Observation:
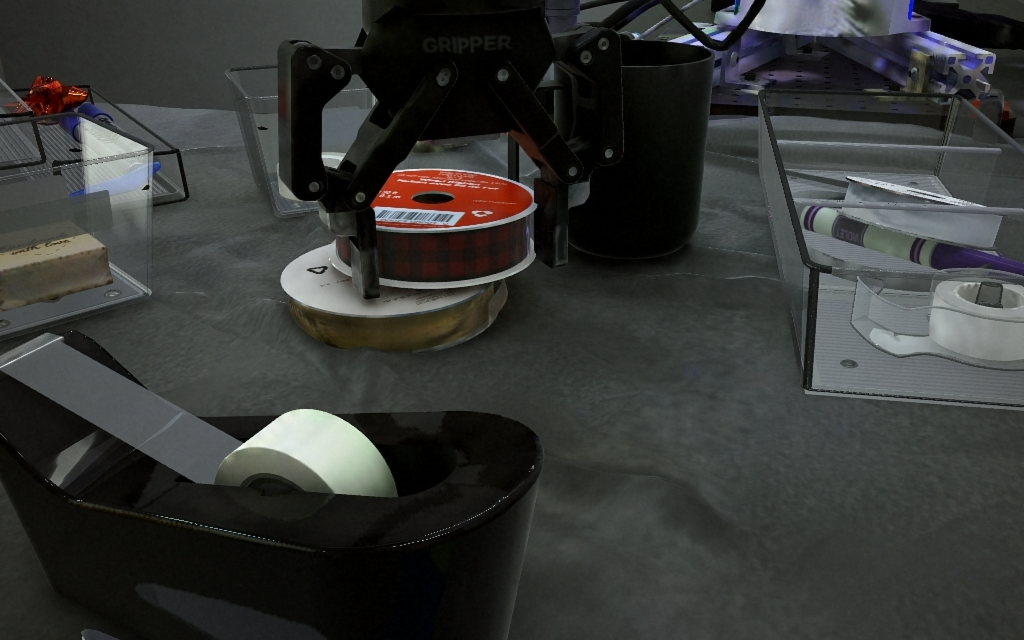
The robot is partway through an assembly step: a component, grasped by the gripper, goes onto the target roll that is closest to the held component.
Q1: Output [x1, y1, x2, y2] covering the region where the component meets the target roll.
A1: [260, 90, 660, 490]
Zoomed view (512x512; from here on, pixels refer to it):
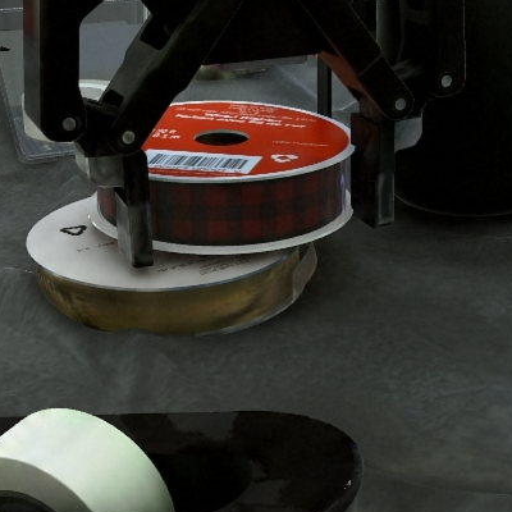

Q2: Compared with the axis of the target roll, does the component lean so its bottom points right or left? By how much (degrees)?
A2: 1 degree left

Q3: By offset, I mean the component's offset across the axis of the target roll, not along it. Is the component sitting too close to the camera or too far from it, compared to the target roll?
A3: Too far

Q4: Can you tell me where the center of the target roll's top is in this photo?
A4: (203, 220)

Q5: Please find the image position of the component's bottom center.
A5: (222, 204)

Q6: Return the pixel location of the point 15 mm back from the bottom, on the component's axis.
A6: (221, 166)

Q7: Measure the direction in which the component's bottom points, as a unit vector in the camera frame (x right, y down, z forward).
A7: [-0.01, 0.91, 0.41]

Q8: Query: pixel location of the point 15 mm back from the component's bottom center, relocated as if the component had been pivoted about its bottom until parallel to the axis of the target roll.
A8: (220, 166)

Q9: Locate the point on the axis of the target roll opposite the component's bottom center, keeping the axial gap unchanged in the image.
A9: (203, 214)

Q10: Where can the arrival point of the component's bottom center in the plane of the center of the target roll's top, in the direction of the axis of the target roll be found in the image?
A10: (222, 209)

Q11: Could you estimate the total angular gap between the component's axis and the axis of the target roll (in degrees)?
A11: 1
